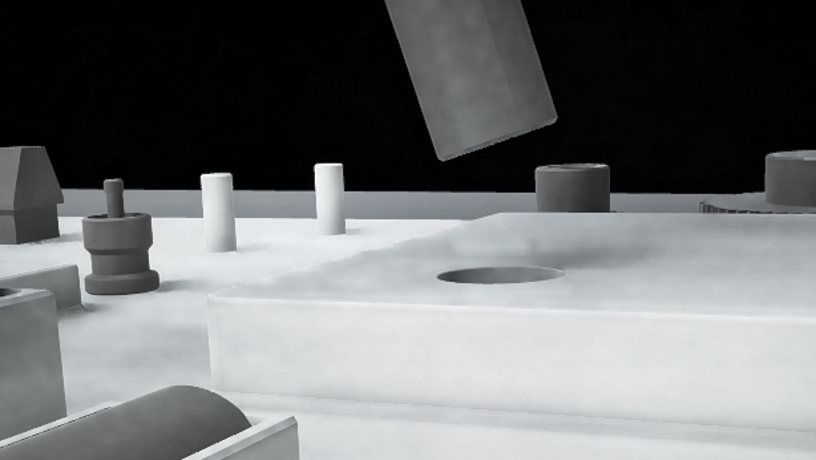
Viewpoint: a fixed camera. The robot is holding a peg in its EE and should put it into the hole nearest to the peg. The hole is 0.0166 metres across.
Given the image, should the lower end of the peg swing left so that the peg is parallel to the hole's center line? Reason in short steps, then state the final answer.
Lower end at [498, 141]
10 mm back along its center line: [473, 65]
If it were straight, that would be at [496, 61]
The difference has a component of 23.2 px left
At about 7.94 px/mm, that's 23.2 / 7.94 = 2.9 mm
Its top leans asin(2.9 / 10) = 17° that way, so its lower end points right
Final answer: Yes
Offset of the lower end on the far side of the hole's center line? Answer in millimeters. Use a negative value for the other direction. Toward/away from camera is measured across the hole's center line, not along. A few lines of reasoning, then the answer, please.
Lower end at [498, 141], hole at [501, 274]
Gap along the axis ≈ 17.3 mm
Pushed straight in, it lands at [502, 276]
Its miss has a component of 2.6 px to the near side
Scale that way ≈ 1.08 px/mm
Offset = 2.6 / 1.08 = 2.4 mm
Final answer: -2.4
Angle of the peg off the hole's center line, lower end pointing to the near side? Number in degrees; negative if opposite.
+3
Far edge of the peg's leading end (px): [499, 141]
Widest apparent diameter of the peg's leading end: 126 px
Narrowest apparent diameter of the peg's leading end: 1 px
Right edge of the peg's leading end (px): [558, 121]
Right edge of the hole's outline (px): [565, 272]
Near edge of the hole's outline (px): [501, 283]
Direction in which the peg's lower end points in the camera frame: [0.32, 0.93, 0.16]
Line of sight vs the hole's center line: 82 degrees
